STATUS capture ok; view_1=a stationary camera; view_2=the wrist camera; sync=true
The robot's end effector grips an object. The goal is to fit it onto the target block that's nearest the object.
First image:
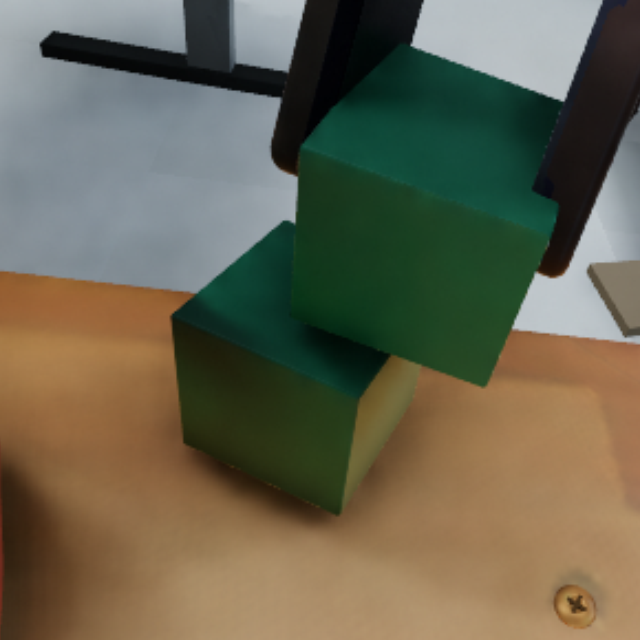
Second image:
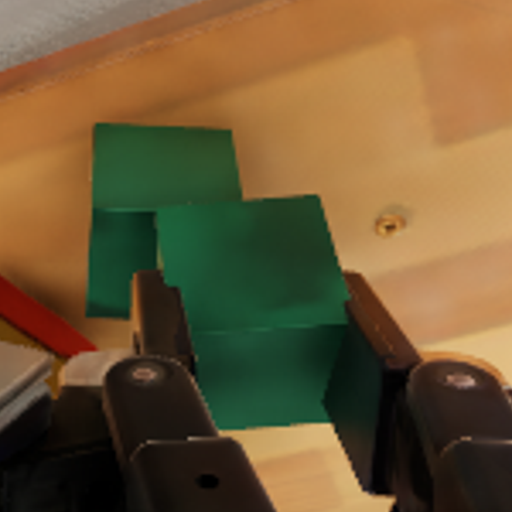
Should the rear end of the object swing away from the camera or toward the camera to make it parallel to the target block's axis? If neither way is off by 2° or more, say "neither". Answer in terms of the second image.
toward
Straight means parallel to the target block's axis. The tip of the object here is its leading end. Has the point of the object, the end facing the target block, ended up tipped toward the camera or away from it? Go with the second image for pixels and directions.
Toward the camera
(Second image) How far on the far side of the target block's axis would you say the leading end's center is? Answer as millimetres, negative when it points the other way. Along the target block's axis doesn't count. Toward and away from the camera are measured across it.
-5.3
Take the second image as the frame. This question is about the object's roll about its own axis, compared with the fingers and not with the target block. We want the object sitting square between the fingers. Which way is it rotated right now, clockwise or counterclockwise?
Right now it's rotated counterclockwise, by 6°.
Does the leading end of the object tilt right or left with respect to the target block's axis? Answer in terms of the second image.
left
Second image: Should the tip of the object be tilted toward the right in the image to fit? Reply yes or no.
yes
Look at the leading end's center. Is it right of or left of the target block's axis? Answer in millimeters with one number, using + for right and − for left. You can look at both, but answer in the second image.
14.2
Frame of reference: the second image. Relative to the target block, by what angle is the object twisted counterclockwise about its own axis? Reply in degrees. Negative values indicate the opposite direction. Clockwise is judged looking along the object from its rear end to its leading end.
7
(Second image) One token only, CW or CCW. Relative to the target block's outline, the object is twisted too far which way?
CCW
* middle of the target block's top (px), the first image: x=316, y=297
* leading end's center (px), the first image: x=419, y=286
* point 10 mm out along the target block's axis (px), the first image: x=321, y=244
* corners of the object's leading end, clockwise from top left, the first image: x=364, y=199, x=527, y=259, x=485, y=390, x=288, y=318
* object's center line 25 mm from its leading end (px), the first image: x=452, y=153
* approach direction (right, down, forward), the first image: [-0.22, 0.73, 0.65]
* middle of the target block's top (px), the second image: x=162, y=270
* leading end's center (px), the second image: x=235, y=253
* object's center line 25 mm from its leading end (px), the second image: x=256, y=362
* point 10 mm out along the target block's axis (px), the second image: x=164, y=306
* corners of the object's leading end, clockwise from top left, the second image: x=155, y=205, x=319, y=192, x=306, y=296, x=160, y=308
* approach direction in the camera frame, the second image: [0.01, -0.62, 0.78]
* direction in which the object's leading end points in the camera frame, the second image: [-0.04, -0.71, 0.71]
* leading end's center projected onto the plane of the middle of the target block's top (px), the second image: x=233, y=242
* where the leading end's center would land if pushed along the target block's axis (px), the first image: x=415, y=301
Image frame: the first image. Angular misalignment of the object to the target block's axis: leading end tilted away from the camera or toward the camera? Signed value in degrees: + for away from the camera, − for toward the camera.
7
